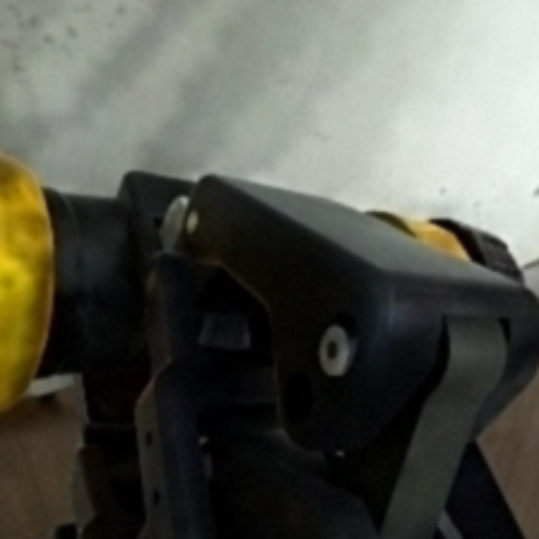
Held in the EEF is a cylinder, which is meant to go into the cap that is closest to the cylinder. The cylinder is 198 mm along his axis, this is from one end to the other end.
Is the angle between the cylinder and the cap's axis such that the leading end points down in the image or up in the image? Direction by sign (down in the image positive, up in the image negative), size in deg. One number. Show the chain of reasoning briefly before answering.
Leading end at [421, 287]
50 mm back along its center line: [313, 286]
If it were straight, that would be at [309, 272]
The difference has a component of 12.7 px down in the image
At about 3.29 px/mm, that's 12.7 / 3.29 = 3.9 mm
Its rear end leans asin(3.9 / 50) = 4° that way, so its leading end points up in the image
Answer: -4

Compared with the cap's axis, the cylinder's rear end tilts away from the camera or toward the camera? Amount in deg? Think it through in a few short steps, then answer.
Leading end at [421, 287]
50 mm back along its center line: [313, 286]
If it were straight, that would be at [309, 272]
The difference has a component of 4.8 px toward the camera
At about 2.01 px/mm, that's 4.8 / 2.01 = 2.4 mm
Its rear end leans asin(2.4 / 50) = 3° that way, so its leading end points away from the camera
Answer: Toward, 3°

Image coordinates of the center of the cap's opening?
[431, 288]

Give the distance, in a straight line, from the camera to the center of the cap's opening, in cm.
24.5 cm

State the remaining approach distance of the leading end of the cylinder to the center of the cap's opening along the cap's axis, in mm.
8.1 mm

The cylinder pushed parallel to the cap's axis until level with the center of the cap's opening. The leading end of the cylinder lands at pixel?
[436, 289]

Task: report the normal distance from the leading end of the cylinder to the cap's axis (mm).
2.4 mm
